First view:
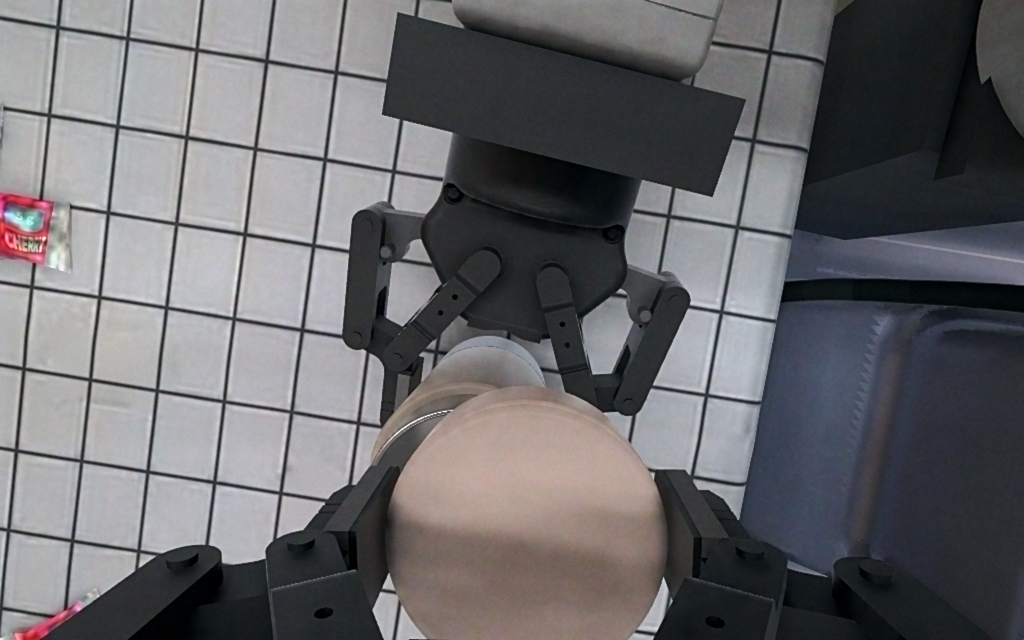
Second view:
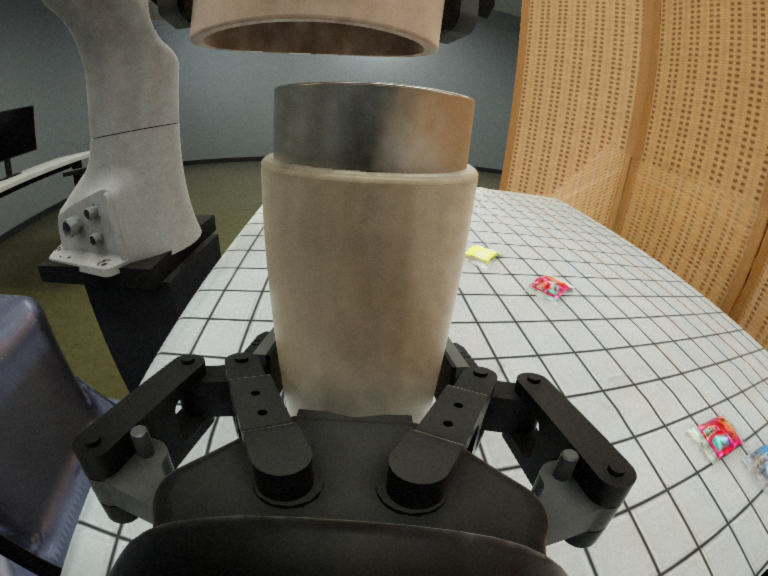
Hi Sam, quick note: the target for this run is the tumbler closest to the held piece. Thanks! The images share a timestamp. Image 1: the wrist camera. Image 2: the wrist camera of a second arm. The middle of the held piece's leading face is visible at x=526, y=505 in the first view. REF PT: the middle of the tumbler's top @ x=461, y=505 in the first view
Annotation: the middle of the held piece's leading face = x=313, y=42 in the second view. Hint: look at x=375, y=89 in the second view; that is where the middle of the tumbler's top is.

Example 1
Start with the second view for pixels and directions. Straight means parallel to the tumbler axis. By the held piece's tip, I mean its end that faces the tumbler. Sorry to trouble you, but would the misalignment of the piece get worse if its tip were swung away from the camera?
Yes
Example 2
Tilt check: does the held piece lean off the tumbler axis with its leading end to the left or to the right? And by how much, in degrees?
left, 2°
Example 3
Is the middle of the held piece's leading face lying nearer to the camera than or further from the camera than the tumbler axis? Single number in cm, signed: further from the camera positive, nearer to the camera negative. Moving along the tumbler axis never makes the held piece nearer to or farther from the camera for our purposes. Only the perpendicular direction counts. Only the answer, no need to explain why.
-0.73
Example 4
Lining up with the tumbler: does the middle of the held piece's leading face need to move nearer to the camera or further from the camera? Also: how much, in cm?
further, 0.73 cm
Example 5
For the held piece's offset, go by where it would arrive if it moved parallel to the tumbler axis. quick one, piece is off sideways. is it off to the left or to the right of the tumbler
to the left
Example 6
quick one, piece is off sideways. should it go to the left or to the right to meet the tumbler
to the right
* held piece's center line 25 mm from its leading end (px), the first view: x=525, y=543
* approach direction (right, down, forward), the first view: [0.01, -0.07, 1.00]
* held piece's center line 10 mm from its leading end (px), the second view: x=317, y=7
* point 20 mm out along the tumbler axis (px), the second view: x=380, y=24
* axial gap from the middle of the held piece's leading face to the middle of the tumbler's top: 1.23 cm
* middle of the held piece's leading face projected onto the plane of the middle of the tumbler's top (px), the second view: x=311, y=86
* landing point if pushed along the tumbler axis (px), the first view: x=525, y=489
